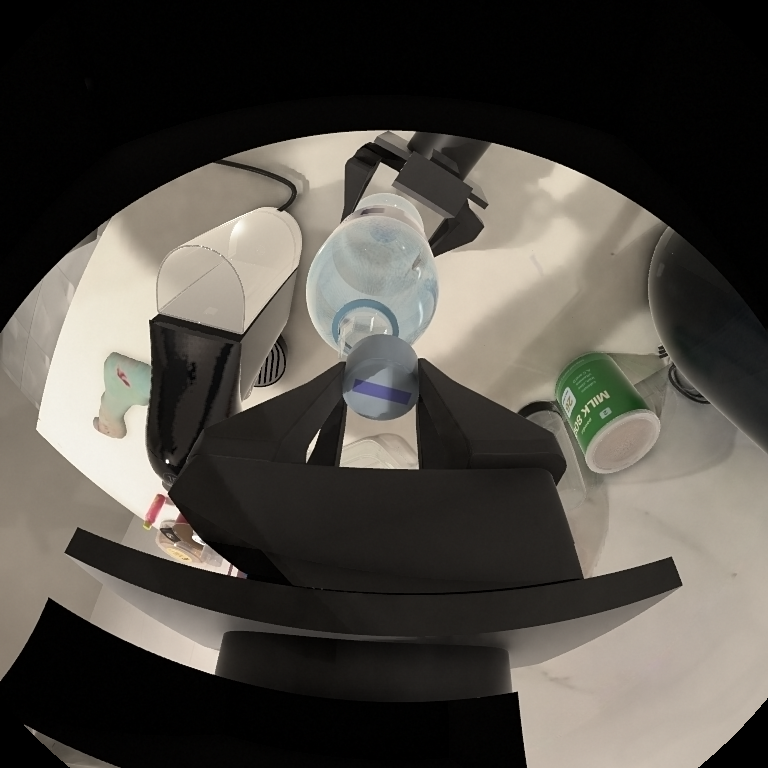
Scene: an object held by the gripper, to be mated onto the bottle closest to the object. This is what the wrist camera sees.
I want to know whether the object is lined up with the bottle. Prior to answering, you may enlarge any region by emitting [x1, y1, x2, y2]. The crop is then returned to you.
[320, 260, 510, 450]
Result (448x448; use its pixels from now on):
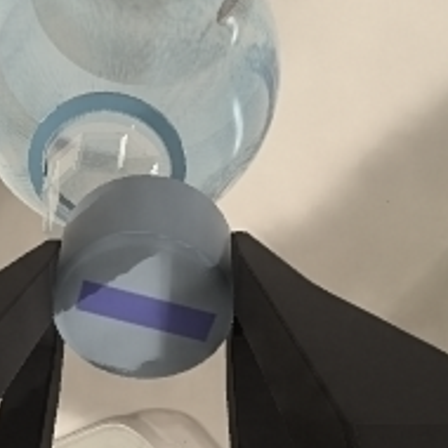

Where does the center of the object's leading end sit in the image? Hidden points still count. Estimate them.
(147, 250)

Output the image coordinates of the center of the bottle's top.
(97, 215)

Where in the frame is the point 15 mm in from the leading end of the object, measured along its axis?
(143, 304)

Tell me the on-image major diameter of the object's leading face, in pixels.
171 px

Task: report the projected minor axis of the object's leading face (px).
144 px

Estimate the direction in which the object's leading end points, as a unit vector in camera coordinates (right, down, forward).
[0.04, -0.58, 0.81]

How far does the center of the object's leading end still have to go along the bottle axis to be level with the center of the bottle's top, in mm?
17.1 mm

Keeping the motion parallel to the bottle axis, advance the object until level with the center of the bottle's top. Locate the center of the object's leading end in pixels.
(151, 198)

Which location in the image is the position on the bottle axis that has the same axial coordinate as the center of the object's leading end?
(88, 268)

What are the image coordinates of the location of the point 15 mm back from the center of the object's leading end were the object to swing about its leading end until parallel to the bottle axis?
(142, 306)

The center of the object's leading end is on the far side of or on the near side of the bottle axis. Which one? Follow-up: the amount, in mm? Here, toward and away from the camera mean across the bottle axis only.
near side, 5.1 mm

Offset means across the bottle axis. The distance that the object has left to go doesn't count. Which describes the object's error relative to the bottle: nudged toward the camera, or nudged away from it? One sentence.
It's nudged toward the camera.
